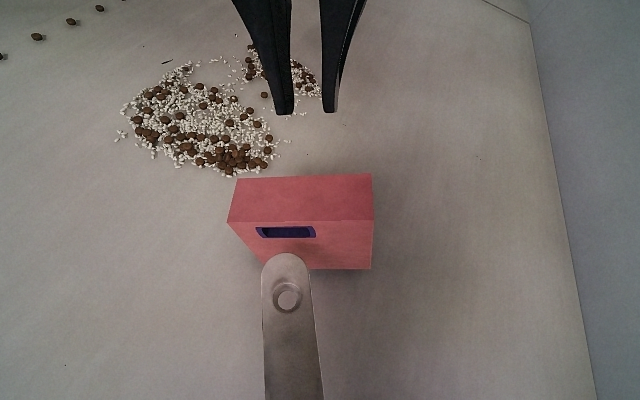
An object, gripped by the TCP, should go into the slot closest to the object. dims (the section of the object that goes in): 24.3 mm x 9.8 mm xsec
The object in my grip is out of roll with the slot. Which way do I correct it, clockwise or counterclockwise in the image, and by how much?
Counterclockwise, by 11°.

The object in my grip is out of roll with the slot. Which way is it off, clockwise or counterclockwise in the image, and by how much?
Clockwise, by 11°.

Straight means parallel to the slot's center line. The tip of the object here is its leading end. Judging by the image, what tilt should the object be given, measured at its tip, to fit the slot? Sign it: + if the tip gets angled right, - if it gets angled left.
11°

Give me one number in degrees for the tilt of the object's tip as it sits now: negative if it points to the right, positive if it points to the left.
+11°

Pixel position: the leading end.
x=283, y=254

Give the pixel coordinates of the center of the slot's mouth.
x=286, y=232

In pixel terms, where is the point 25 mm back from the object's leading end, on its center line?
x=287, y=303

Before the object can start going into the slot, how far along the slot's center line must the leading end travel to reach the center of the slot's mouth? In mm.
12.9 mm

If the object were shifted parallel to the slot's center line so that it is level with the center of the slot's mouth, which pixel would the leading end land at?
x=286, y=232
